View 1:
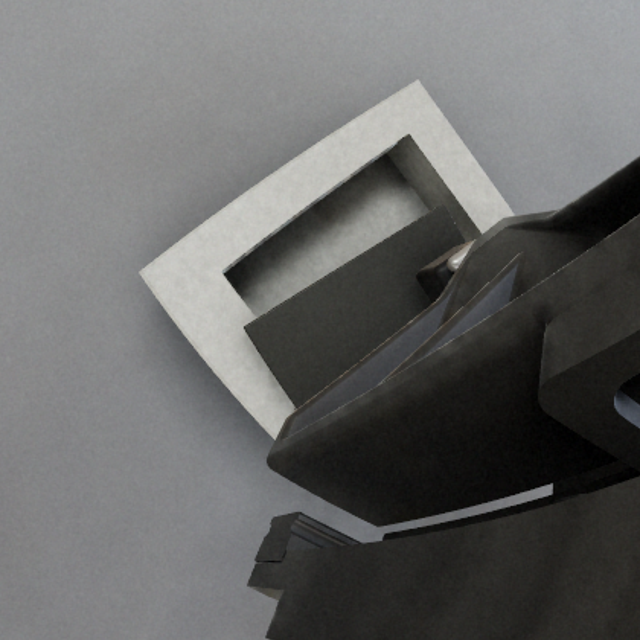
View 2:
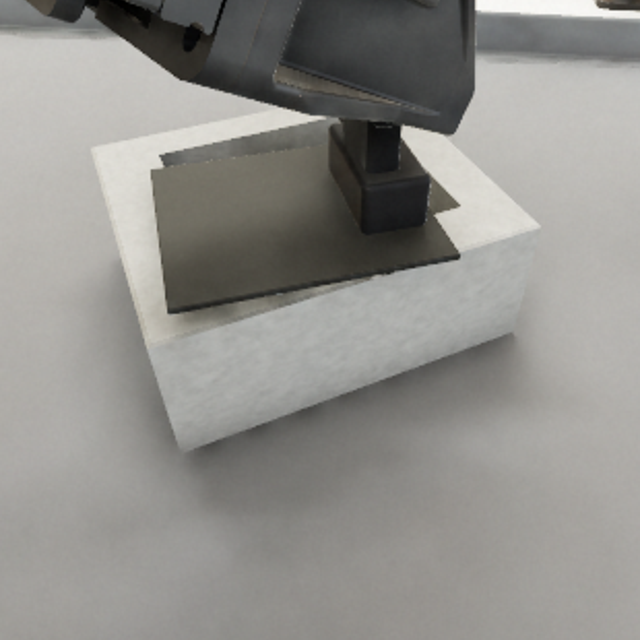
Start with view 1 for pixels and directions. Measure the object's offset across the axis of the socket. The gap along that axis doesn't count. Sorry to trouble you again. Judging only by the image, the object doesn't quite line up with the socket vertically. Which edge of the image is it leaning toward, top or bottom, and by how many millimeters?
Bottom, 20.6 mm
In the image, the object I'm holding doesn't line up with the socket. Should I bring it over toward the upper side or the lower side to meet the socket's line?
upper
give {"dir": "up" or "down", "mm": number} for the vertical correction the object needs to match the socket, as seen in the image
{"dir": "up", "mm": 20.6}
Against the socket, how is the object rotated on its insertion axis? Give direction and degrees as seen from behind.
Clockwise 8°
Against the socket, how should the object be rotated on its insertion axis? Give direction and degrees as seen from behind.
Anticlockwise 8°
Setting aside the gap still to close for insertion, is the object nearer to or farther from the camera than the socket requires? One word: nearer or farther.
farther
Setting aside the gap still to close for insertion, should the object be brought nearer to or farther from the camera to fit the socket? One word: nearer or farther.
nearer
